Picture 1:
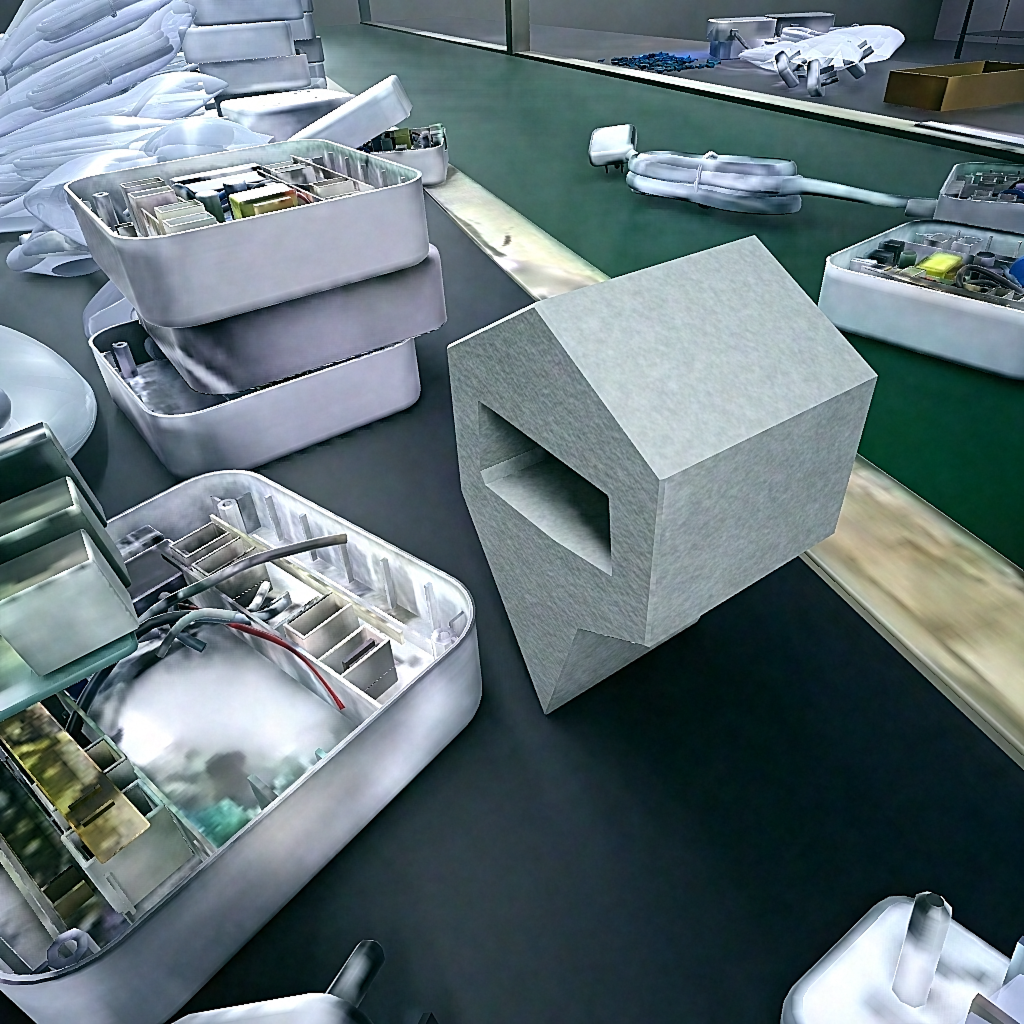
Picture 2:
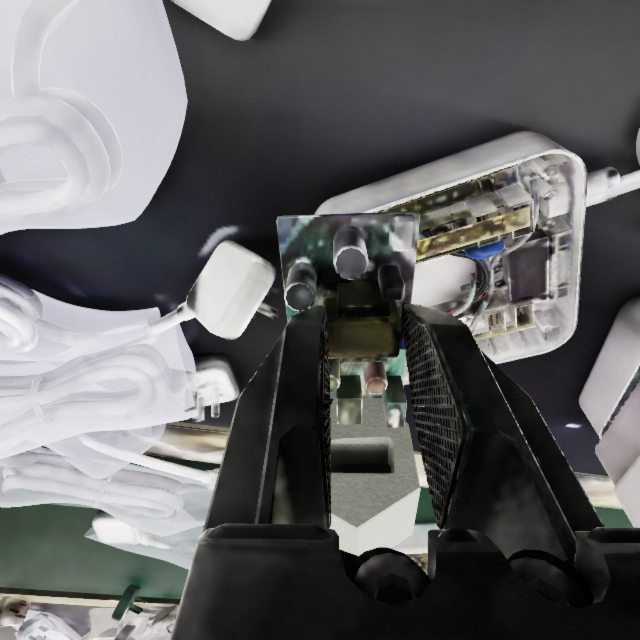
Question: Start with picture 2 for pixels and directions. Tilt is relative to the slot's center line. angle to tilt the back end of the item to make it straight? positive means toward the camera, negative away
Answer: +6.8°

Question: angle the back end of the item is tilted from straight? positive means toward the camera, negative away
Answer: -6.8°

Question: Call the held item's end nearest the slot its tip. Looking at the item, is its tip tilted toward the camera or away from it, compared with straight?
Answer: toward

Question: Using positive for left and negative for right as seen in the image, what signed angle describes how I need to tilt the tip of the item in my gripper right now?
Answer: -2.2°

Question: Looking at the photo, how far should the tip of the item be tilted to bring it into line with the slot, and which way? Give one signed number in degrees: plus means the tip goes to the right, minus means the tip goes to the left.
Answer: 2.2°

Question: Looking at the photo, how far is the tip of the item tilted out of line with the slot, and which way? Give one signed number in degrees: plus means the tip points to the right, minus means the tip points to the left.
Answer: -2.2°

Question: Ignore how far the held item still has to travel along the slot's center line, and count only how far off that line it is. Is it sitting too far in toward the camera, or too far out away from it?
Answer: Too far in toward the camera

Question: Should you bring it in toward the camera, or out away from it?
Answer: Out away from it
